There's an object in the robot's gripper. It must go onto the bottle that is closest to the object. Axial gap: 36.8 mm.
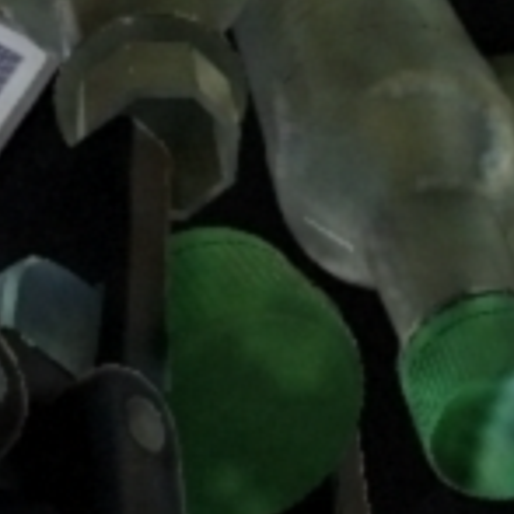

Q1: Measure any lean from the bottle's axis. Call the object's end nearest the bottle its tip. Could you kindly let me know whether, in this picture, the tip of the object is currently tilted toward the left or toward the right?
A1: The tip is tilted toward the left.

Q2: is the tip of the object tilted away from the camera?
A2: yes

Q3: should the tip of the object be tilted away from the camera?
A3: no
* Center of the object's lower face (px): [192, 340]
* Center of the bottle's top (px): [160, 154]
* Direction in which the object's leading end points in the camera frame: [-0.37, -0.28, 0.89]
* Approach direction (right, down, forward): [-0.13, -0.44, 0.89]
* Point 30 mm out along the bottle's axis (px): [185, 301]
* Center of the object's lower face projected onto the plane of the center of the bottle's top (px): [160, 153]
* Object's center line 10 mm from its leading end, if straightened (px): [203, 405]
